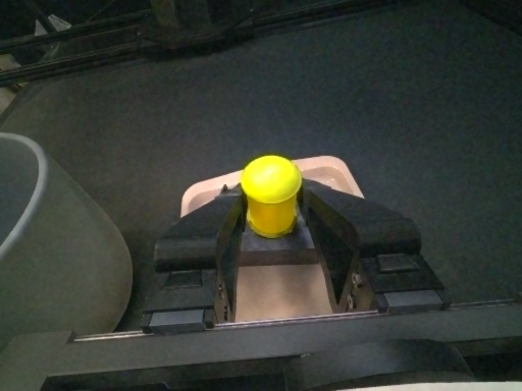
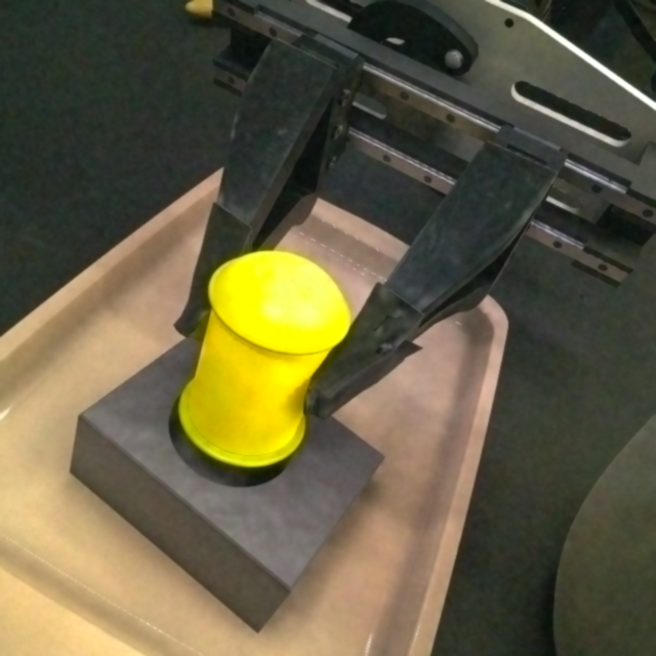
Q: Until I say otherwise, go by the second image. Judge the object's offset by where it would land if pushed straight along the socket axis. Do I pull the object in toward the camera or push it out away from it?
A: Pull it in toward the camera, 1.9 mm.
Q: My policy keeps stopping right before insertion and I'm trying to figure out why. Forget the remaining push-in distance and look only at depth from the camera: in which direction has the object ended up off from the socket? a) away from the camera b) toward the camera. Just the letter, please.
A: a
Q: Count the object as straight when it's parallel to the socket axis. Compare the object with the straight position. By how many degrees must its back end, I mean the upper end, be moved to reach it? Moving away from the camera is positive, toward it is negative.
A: -3°
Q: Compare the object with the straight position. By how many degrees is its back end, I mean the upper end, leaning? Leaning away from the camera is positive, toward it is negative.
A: +3°
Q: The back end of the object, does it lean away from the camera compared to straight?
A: Yes
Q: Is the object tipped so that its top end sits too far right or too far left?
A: left
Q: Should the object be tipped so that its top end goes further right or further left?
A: right
